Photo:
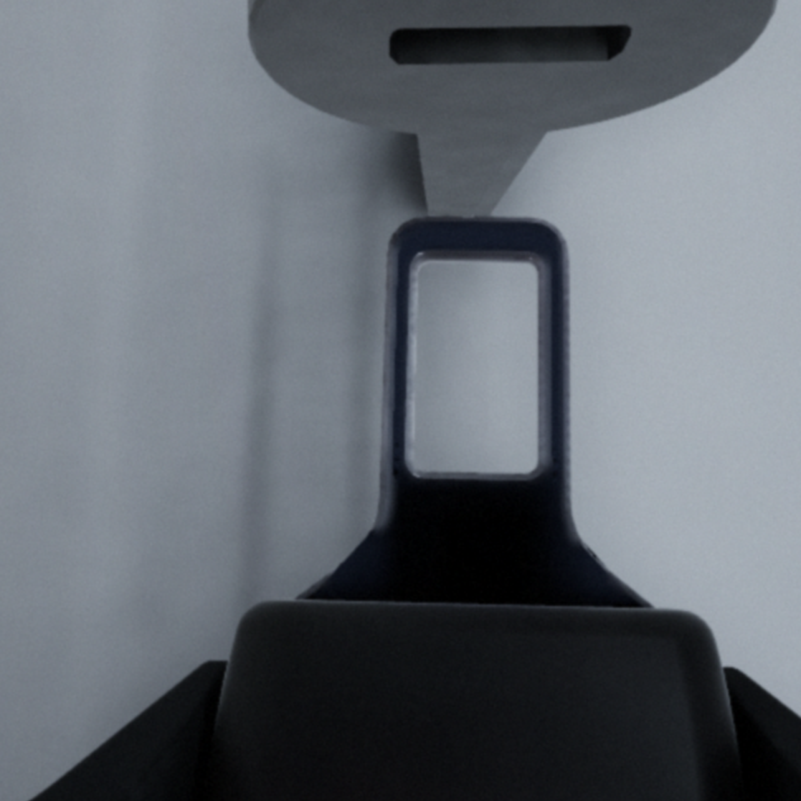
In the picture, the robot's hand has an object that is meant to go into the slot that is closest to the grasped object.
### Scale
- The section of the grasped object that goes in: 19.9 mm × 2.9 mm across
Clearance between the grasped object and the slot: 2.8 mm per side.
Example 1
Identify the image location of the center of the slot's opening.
[508, 45]

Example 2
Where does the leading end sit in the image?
[477, 218]

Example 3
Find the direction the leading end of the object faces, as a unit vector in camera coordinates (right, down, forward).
[0.02, -0.98, 0.21]

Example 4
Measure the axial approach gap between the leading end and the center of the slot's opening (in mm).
17

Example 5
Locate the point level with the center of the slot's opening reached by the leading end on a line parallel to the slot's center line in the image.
[470, 71]

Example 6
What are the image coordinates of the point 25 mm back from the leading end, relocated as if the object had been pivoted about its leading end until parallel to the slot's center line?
[488, 446]

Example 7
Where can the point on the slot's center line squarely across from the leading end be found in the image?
[517, 200]

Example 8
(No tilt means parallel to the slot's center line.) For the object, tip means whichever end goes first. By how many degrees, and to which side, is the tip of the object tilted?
3° to the right

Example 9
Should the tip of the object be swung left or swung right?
It should be swung left.

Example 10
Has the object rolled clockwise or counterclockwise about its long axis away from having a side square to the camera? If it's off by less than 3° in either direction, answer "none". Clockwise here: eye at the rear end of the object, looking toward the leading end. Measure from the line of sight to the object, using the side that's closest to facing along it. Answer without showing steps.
none

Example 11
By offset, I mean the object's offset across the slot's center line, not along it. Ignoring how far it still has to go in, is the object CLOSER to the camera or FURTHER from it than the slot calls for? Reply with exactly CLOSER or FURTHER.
FURTHER

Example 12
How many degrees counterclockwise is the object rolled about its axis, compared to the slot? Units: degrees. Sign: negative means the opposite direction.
5

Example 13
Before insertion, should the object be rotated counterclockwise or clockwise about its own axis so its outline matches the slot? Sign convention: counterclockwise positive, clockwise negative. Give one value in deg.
-5

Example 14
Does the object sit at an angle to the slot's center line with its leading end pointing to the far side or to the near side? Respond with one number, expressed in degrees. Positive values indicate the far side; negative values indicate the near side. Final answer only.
3

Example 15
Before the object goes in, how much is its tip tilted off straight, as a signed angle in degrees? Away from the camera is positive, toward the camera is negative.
+3°

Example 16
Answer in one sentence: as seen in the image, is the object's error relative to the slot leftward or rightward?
Its error is leftward.

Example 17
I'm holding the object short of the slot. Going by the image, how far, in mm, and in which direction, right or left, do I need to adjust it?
4 mm, right

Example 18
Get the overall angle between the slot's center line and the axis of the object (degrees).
4
